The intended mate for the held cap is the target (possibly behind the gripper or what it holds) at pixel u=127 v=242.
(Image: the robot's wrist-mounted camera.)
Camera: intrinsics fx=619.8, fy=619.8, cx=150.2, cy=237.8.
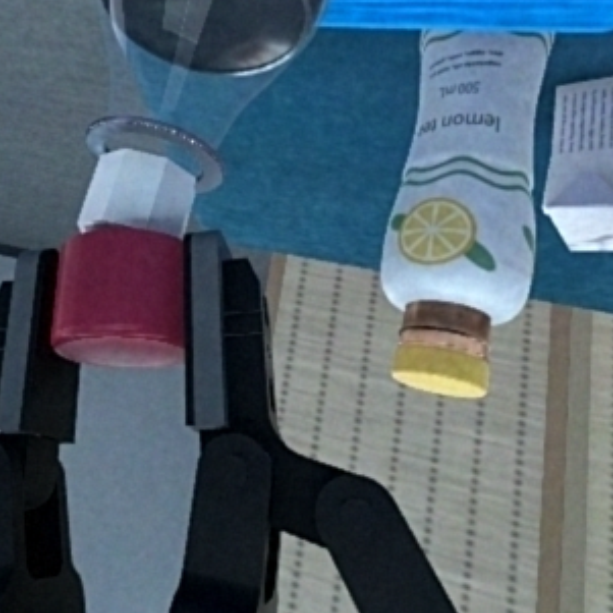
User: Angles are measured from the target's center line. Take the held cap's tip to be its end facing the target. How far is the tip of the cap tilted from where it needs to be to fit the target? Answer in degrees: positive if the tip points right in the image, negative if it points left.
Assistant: -13°
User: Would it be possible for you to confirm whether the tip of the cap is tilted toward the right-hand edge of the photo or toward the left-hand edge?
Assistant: It is tilted toward the left-hand edge.
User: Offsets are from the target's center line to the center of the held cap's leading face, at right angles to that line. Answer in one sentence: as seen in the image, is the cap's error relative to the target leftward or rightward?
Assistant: Its error is rightward.
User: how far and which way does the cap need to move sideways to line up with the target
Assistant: 1.4 mm left
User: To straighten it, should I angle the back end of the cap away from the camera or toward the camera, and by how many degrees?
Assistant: Away from the camera, 8 degrees
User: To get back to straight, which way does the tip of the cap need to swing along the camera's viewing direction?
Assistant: Toward the camera
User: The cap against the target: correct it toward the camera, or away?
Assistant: away
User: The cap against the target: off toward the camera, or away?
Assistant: toward the camera
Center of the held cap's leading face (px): x=129, y=257
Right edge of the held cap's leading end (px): x=197, y=264
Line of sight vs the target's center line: 73 degrees
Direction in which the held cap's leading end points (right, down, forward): [0.04, -0.91, 0.42]
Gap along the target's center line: 5.1 mm
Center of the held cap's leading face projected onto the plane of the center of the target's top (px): x=136, y=235
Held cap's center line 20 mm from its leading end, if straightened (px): x=101, y=348
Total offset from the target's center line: 7.0 mm
